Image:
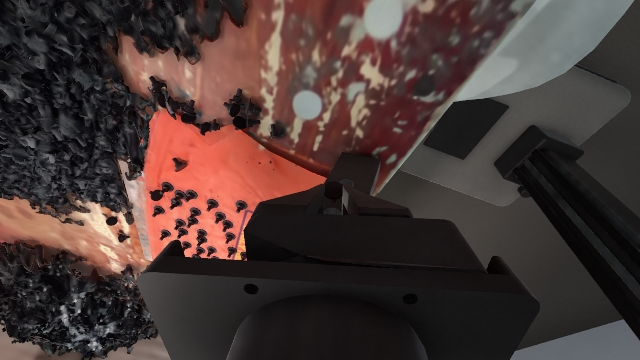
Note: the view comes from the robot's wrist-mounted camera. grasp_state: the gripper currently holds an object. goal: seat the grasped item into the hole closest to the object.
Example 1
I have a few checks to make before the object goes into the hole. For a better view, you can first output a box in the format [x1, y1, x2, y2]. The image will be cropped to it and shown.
[280, 160, 380, 260]
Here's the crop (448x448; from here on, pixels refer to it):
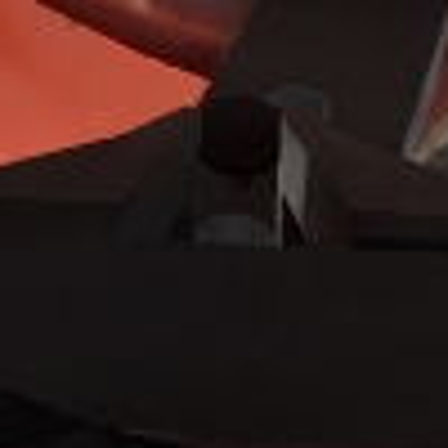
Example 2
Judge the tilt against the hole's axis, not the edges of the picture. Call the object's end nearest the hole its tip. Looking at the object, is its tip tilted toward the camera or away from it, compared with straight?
away
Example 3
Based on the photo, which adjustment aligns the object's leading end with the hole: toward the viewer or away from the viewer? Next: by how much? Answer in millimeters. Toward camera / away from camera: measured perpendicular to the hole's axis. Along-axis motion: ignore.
away, 2.2 mm
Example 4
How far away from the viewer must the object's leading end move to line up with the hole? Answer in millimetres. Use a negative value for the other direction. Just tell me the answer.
2.2
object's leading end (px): x=238, y=183
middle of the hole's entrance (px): x=234, y=241
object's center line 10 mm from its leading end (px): x=240, y=144
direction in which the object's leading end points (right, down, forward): [0.02, 0.64, 0.77]
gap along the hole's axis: 14.9 mm
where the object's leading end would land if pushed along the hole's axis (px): x=235, y=250
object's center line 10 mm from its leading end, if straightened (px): x=240, y=134
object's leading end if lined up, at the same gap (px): x=237, y=173
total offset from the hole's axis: 2.2 mm
